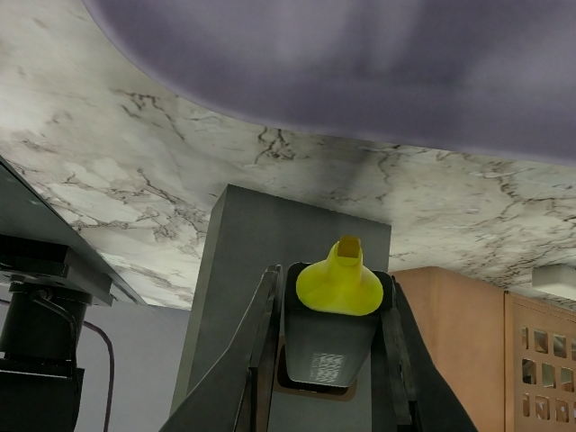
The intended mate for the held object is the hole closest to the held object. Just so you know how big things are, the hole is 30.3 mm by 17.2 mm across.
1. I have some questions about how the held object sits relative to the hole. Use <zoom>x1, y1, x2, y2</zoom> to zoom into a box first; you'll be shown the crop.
<zoom>220, 82, 570, 432</zoom>
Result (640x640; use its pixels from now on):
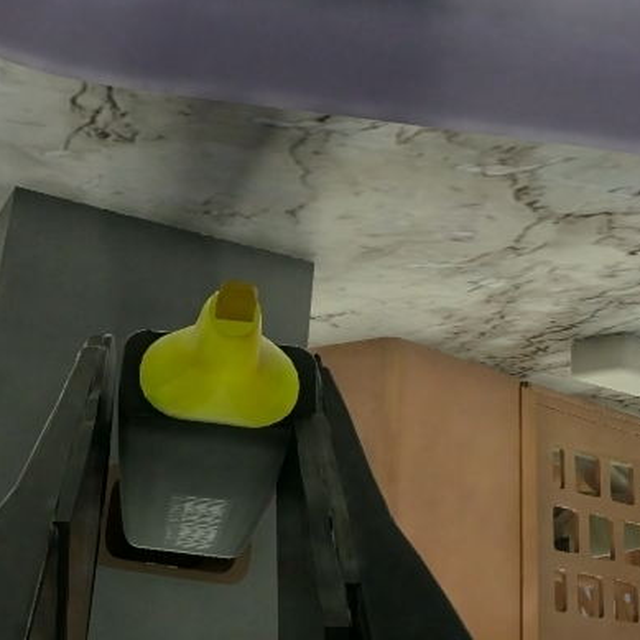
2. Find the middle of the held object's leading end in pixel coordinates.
x=184, y=525
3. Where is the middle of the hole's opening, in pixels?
x=174, y=524
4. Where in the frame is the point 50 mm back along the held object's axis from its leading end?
x=204, y=439
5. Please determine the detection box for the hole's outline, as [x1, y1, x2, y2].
[101, 472, 242, 576]
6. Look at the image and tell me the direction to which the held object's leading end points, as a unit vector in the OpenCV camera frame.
[-0.01, 0.54, 0.84]
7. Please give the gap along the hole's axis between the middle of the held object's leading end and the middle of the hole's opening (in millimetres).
6.0 mm
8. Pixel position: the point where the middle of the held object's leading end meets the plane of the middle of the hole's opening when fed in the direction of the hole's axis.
x=174, y=524
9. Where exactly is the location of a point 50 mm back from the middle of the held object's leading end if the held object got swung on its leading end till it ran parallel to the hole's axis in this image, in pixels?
x=302, y=533
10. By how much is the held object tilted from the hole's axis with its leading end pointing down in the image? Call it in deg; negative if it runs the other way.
16
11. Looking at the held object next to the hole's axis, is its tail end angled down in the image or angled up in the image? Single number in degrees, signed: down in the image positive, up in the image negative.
-16
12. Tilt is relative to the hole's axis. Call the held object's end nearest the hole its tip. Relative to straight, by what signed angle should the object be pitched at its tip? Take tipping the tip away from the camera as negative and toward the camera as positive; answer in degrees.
+19°
